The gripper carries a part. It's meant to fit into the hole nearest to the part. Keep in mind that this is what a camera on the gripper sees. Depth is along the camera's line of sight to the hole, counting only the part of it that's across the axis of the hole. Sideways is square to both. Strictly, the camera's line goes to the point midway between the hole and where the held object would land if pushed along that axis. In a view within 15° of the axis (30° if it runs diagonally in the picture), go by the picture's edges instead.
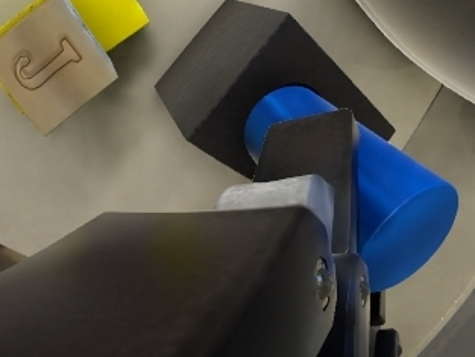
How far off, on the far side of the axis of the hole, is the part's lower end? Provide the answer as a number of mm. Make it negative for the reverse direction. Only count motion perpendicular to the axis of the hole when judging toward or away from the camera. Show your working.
Leading end at (285, 127), hole at (289, 124)
Gap along the axis ≈ 7.8 mm
Pushed straight in, it lands at (274, 118)
Its miss has a component of 15.7 px towards the camera
Scale that way ≈ 2.26 px/mm
Offset = 15.7 / 2.26 = 6.9 mm
=> -6.9
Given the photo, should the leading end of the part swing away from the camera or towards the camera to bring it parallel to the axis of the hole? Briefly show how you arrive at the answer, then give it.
If it were straight, the part would be seen about 39° from end-on
It's seen about 37° from end-on
Its back end leans 39 - 37 = 2° towards the camera, so its leading end points away from the camera
=> towards
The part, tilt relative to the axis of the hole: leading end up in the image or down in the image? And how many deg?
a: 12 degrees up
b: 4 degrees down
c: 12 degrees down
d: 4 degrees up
d
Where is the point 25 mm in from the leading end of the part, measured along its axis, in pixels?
(326, 165)
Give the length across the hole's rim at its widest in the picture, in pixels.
87
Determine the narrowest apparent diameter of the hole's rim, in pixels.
67
